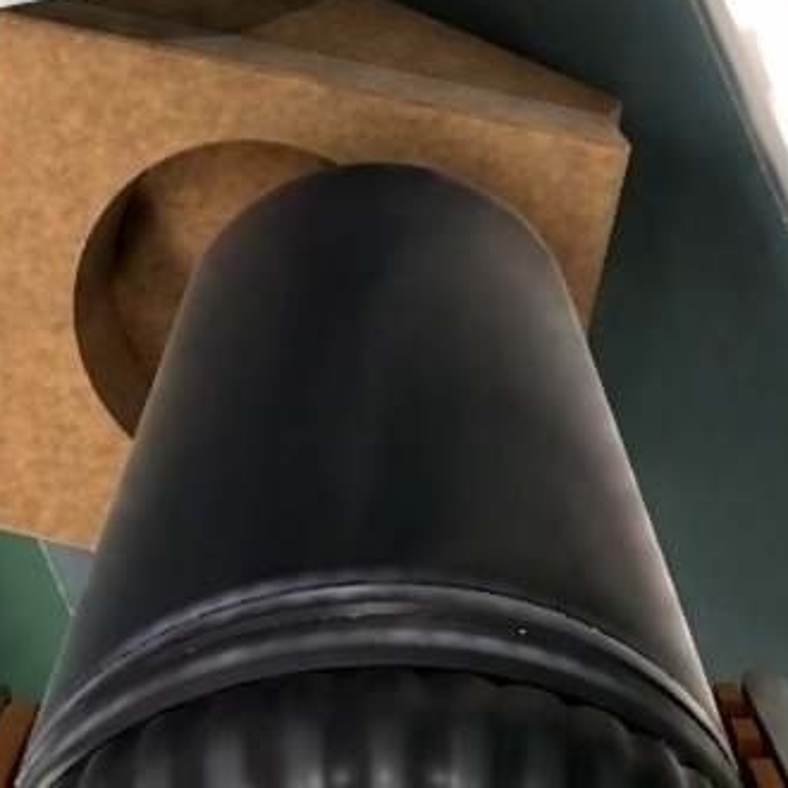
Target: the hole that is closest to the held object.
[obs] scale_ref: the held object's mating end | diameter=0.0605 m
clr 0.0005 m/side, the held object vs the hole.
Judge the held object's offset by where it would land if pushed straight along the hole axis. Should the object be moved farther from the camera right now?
Yes
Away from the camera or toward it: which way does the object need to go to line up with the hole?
away
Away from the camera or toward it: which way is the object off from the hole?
toward
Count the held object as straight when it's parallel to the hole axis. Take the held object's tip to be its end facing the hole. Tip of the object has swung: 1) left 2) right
1
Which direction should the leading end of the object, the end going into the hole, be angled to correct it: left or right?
right
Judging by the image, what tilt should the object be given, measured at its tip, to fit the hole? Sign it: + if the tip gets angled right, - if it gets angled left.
8°
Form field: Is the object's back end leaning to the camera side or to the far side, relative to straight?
The back end leans 10° to the far side.
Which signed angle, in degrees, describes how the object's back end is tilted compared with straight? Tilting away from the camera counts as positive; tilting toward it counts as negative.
+10°
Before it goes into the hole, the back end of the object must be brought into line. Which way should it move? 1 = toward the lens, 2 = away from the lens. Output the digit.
1
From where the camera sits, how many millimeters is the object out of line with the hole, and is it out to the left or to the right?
19.7 mm, to the right
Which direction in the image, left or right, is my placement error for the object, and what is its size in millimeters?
Right, 19.7 mm
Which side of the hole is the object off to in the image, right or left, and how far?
Right, 19.7 mm
